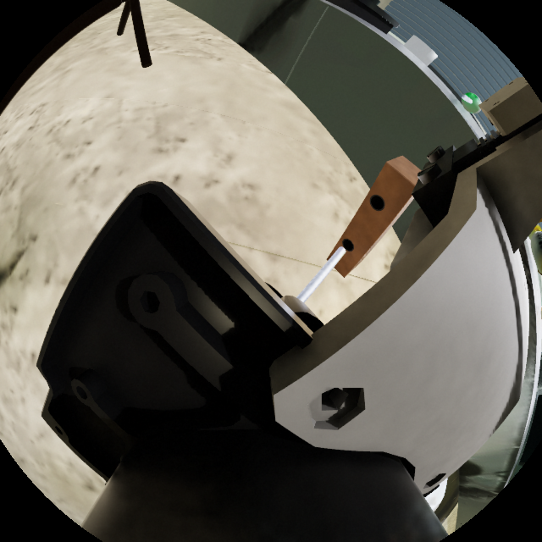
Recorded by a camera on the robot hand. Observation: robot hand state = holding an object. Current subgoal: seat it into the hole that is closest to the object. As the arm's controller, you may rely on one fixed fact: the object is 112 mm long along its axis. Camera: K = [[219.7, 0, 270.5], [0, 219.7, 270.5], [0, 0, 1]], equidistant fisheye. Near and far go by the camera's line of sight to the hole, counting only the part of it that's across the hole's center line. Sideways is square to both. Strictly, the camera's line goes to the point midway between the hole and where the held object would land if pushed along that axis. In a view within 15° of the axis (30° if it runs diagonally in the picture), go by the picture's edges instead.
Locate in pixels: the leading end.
(342, 249)
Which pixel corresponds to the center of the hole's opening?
(348, 245)
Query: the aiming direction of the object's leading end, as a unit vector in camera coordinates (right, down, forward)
[0.66, -0.65, 0.38]
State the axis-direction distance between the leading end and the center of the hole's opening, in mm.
8.8 mm
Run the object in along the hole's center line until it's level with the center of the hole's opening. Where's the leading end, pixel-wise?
(349, 244)
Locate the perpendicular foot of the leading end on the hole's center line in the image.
(341, 250)
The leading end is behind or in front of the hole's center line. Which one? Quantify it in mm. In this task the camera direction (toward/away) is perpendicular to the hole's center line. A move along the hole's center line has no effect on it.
In front, 1.5 mm
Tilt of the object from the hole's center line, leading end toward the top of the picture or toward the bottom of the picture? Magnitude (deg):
Up, 10°
